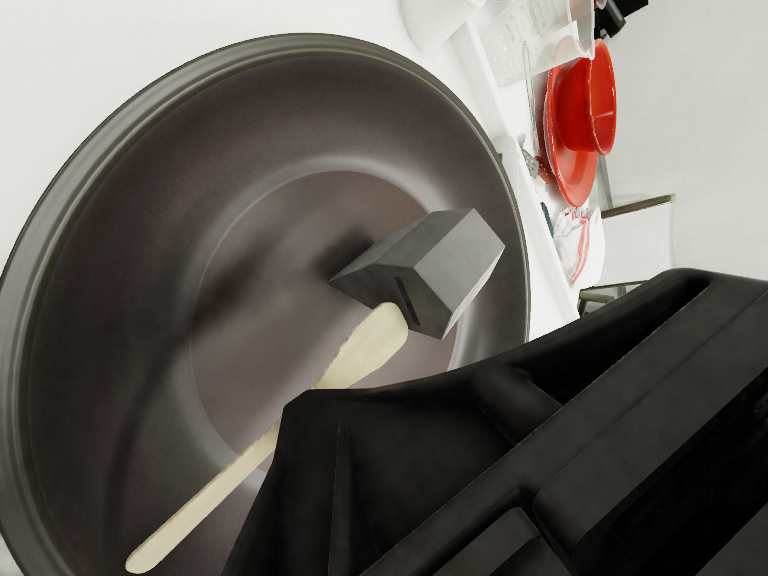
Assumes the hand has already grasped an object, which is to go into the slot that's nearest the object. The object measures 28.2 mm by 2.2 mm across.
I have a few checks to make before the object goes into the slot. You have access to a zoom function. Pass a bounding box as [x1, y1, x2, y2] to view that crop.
[200, 190, 540, 530]
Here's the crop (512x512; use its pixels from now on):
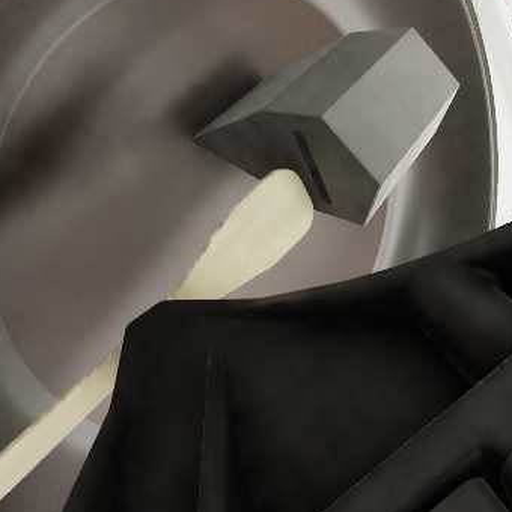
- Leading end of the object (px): (304, 189)
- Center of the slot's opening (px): (313, 169)
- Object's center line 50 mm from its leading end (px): (186, 300)
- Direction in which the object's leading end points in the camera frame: [0.71, -0.60, 0.37]
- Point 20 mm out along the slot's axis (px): (272, 212)
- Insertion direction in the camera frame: [0.63, -0.61, 0.48]
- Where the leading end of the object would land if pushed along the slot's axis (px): (308, 185)
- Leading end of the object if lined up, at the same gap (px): (309, 173)
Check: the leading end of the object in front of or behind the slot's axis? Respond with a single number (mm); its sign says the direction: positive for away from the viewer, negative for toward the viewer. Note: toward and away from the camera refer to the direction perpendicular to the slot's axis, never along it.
+9.9
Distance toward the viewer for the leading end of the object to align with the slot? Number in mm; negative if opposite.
+9.9
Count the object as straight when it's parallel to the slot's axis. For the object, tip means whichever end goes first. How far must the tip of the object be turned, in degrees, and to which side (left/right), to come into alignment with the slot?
4 degrees, left
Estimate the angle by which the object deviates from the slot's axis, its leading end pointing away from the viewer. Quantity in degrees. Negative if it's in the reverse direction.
-7
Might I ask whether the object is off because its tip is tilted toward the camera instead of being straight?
Yes
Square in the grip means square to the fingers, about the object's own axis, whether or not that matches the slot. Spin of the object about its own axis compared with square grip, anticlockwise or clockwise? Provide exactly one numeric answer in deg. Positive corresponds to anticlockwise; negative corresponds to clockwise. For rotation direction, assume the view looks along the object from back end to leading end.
-6
